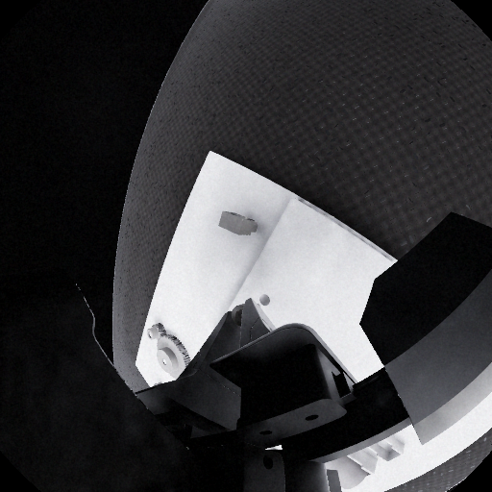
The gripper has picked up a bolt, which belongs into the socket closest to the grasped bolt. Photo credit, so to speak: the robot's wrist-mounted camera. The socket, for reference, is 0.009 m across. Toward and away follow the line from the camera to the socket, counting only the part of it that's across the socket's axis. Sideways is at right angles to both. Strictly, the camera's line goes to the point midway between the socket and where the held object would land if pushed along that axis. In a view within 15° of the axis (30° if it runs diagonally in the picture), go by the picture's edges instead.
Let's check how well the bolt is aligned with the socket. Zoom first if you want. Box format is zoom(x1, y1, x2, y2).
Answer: zoom(210, 240, 310, 340)
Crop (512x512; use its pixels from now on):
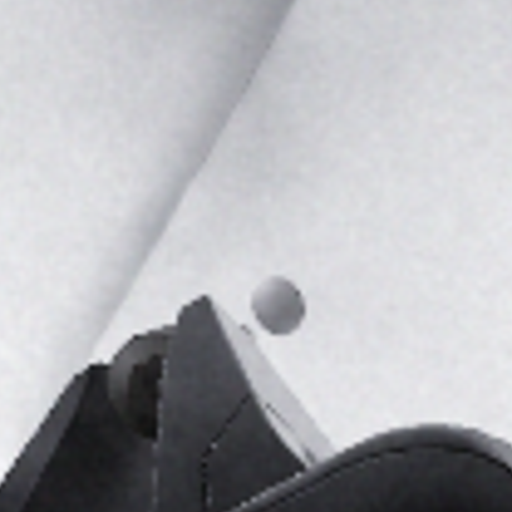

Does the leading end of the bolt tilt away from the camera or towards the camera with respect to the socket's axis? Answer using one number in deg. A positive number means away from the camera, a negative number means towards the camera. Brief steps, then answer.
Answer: If it were straight, the bolt would be seen about 36° from end-on
It's seen about 20° from end-on
Its tail end leans 36 - 20 = 16° towards the camera, so its leading end points away from the camera
Answer: +16

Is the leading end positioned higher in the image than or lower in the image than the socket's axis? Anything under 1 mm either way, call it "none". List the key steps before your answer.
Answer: Leading end at (233, 350), socket at (277, 306)
Gap along the axis ≈ 14.6 mm
Pushed straight in, it lands at (285, 325)
Its miss has a component of 20.9 px down in the image
Scale that way ≈ 6.73 px/mm
Offset = 20.9 / 6.73 = 3.1 mm
Answer: lower
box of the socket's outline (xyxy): [251, 276, 303, 335]
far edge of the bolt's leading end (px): (207, 362)
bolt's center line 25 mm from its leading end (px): (166, 382)
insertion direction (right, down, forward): [0.57, -0.02, 0.82]
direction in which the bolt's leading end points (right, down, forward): [0.35, 0.12, 0.93]
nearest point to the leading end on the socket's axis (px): (224, 330)
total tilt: 16°
